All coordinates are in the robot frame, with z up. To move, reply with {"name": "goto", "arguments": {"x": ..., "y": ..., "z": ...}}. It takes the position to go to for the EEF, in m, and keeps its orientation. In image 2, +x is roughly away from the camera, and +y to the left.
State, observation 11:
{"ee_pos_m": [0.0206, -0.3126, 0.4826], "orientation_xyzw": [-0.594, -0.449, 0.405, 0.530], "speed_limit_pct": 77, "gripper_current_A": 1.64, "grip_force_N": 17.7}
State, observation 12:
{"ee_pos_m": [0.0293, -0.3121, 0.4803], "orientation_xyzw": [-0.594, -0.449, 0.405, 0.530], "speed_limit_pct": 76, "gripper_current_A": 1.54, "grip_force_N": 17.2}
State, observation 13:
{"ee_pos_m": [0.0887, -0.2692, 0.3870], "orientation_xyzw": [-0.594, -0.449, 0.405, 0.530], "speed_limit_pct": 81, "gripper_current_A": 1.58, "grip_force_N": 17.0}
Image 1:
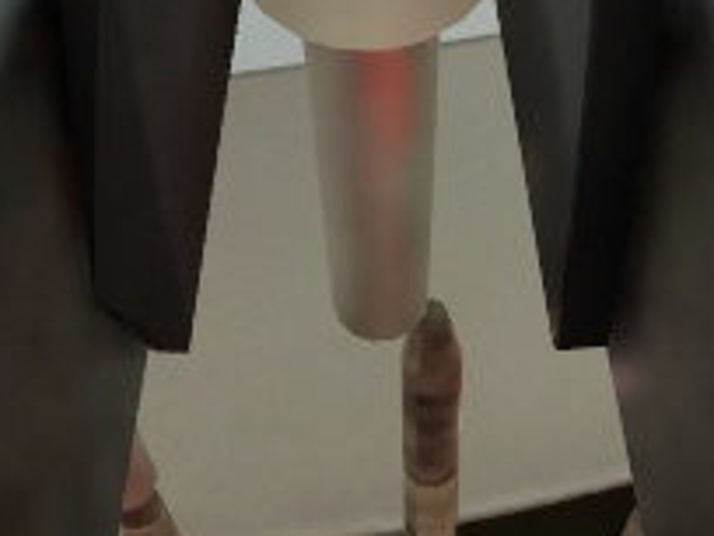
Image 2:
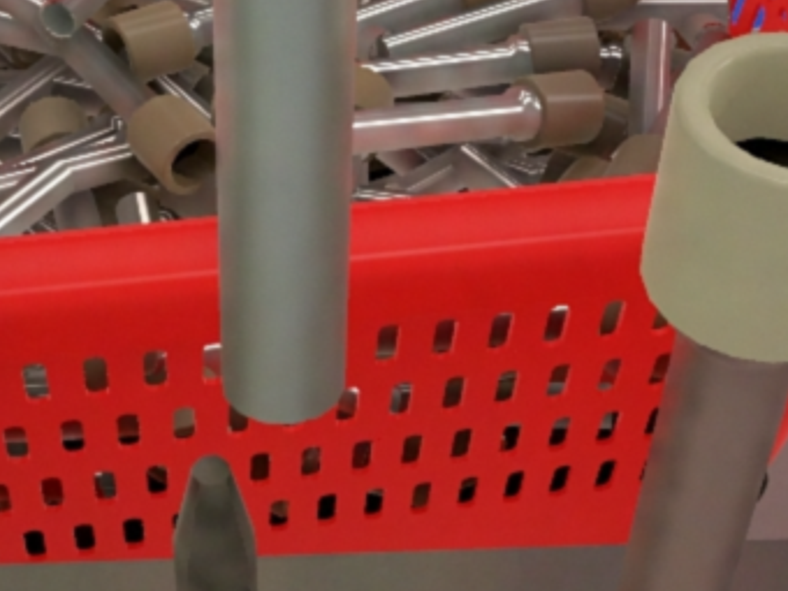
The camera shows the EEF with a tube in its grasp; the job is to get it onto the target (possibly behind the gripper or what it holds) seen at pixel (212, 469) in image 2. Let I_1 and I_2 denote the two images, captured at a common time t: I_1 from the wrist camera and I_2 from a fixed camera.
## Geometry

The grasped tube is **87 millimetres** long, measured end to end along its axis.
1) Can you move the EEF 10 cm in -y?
{"name": "goto", "arguments": {"x": 0.0887, "y": -0.3692, "z": 0.3870}}

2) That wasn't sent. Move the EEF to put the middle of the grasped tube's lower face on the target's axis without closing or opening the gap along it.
{"name": "goto", "arguments": {"x": 0.0867, "y": -0.2617, "z": 0.3870}}

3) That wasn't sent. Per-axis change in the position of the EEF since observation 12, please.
[0.0594, 0.0429, -0.0933]
